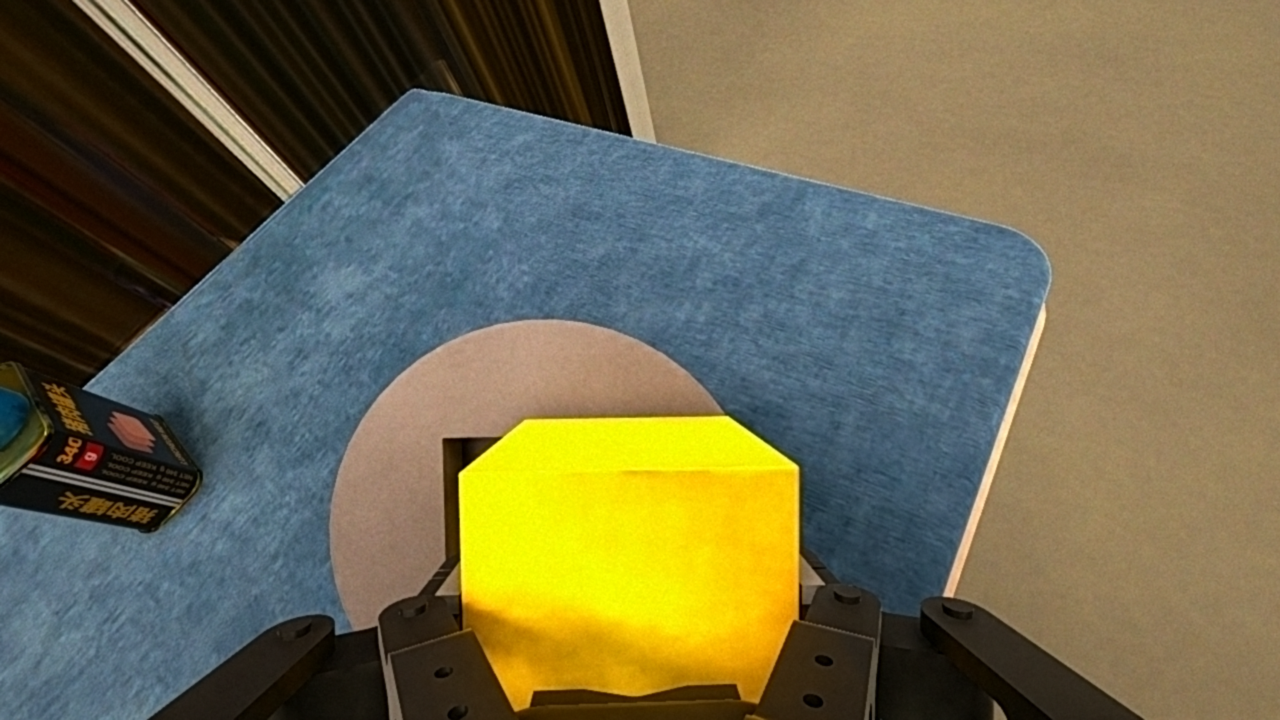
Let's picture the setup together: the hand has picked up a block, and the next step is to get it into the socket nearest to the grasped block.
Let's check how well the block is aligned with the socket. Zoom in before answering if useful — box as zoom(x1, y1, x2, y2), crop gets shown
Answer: zoom(230, 50, 900, 720)
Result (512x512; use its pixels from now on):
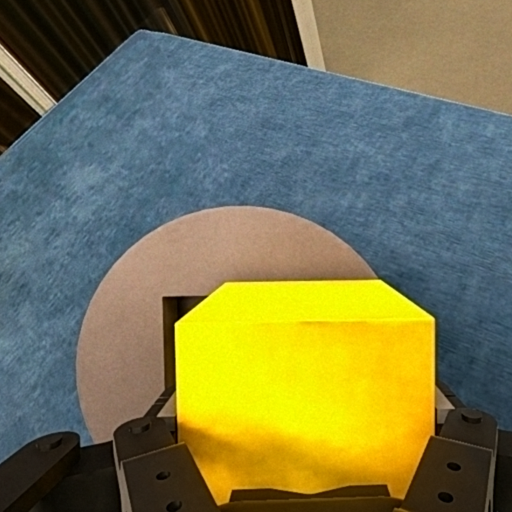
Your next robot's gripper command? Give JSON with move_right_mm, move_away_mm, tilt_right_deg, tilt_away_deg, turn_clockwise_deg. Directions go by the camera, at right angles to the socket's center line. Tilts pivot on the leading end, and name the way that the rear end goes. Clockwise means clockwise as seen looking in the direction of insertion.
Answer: {"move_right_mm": -25.9, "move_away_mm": 14.4, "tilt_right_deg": -2, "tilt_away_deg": 0, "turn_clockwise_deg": 0}
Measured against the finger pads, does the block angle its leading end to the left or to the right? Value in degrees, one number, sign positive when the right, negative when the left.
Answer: -0.2
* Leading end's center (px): (304, 357)
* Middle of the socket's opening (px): (241, 371)
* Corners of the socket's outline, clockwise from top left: (162, 296), (317, 293), (319, 446), (166, 449)
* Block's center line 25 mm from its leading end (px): (305, 380)
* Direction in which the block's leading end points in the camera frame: [-0.03, -0.04, 1.00]
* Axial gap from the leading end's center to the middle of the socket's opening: 2.2 mm
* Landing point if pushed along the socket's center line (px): (304, 356)
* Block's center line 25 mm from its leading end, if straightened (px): (303, 380)
